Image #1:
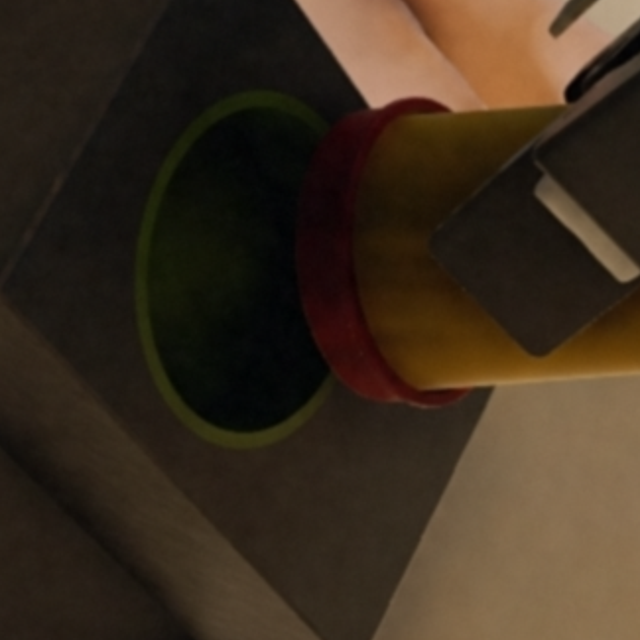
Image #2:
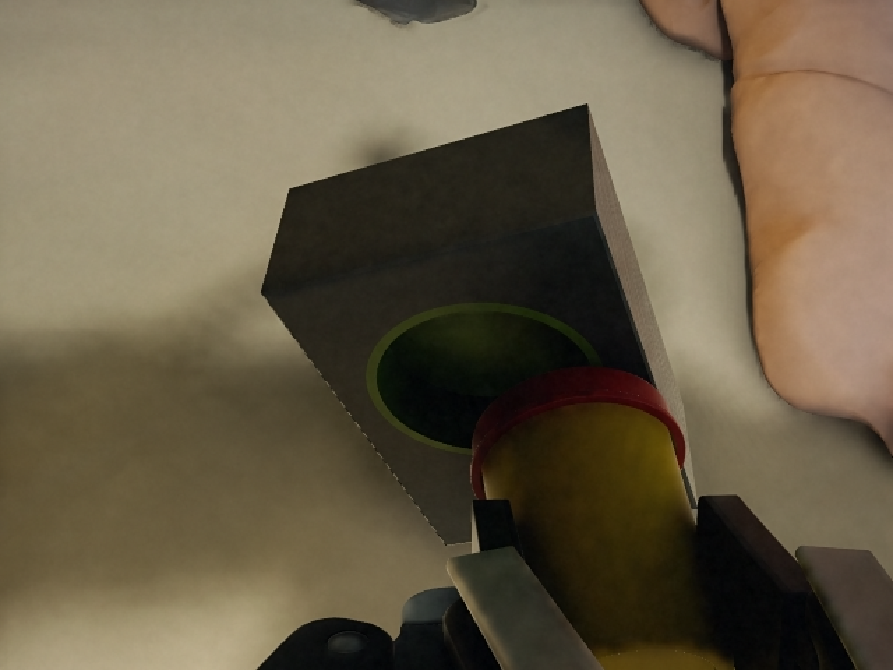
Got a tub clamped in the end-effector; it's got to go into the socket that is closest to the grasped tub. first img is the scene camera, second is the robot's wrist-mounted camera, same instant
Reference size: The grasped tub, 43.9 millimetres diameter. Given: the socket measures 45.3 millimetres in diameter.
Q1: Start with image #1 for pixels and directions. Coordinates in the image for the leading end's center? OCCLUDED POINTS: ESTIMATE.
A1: (375, 256)
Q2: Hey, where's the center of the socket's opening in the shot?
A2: (258, 271)
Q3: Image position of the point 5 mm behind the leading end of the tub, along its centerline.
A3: (405, 254)
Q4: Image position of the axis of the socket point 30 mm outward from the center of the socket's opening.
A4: (431, 288)
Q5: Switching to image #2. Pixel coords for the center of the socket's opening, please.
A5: (484, 386)
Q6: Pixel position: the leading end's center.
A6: (570, 434)
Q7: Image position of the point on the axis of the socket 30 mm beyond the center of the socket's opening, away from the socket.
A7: (479, 510)
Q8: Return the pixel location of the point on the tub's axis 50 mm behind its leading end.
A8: (621, 656)
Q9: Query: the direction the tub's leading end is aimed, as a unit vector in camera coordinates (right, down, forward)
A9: [-0.08, -0.68, 0.73]
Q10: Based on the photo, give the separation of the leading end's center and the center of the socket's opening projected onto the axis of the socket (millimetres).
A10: 5 mm
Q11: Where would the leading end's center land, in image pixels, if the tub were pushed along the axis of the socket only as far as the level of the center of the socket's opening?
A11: (569, 415)
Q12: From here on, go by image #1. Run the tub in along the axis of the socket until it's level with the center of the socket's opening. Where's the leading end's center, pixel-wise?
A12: (349, 253)
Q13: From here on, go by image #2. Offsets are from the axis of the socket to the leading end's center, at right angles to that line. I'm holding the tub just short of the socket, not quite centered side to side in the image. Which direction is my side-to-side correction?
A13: Leftward.
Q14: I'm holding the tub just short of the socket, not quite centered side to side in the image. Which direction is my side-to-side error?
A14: Rightward.
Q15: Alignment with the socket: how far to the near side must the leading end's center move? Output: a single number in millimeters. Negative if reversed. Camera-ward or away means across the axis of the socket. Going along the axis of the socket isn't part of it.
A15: 10
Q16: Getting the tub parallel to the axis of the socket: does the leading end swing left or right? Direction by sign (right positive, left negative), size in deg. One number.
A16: 8
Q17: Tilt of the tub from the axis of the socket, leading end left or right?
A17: left
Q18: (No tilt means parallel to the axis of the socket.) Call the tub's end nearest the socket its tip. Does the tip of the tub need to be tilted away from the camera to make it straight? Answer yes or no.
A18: no
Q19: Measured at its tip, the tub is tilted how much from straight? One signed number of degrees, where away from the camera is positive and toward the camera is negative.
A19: +4°
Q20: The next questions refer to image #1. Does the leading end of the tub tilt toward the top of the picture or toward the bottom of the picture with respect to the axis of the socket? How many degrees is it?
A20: down, 8°
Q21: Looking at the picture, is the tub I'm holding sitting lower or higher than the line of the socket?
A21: higher
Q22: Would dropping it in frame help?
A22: Yes
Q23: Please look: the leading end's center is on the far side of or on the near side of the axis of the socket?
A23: far side
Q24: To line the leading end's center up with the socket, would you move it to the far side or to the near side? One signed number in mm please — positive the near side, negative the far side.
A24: 20
